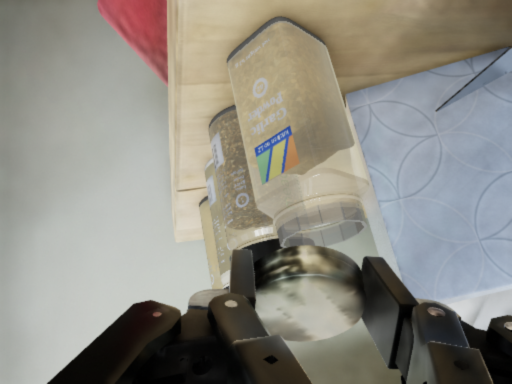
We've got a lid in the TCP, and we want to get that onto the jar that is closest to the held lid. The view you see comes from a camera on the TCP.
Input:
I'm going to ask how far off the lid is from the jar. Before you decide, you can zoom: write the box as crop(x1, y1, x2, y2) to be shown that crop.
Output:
crop(110, 40, 420, 350)
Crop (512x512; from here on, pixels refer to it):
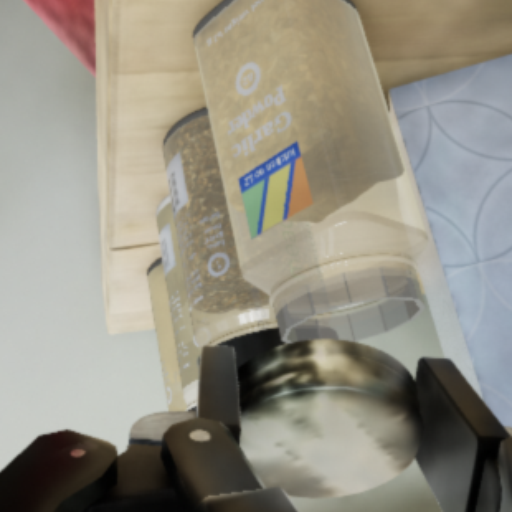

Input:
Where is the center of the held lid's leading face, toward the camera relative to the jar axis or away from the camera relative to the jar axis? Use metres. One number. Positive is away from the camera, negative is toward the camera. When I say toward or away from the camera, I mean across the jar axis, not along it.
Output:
-0.0228

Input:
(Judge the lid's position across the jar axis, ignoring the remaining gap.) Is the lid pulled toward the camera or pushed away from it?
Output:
pulled

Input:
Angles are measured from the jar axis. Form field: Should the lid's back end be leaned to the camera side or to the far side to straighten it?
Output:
The back end should be leaned 27° to the far side.

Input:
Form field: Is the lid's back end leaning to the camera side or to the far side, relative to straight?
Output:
The back end leans 27° to the camera side.

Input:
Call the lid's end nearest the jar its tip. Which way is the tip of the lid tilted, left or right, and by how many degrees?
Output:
Right, 5 degrees

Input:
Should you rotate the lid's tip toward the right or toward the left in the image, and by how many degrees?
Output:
Toward the left, 5°

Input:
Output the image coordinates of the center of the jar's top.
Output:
(352, 324)

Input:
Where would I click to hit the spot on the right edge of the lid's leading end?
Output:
(417, 388)

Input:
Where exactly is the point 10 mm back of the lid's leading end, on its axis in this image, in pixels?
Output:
(322, 441)

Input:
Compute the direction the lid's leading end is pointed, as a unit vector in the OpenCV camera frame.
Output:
[-0.01, -0.67, 0.74]

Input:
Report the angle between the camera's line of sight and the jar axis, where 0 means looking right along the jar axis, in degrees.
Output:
75 degrees

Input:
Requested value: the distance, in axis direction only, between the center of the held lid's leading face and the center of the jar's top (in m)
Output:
0.0223 m

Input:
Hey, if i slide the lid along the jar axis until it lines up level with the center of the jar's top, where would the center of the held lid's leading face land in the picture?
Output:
(297, 310)

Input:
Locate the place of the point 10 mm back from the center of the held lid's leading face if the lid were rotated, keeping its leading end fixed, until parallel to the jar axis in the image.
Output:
(328, 448)
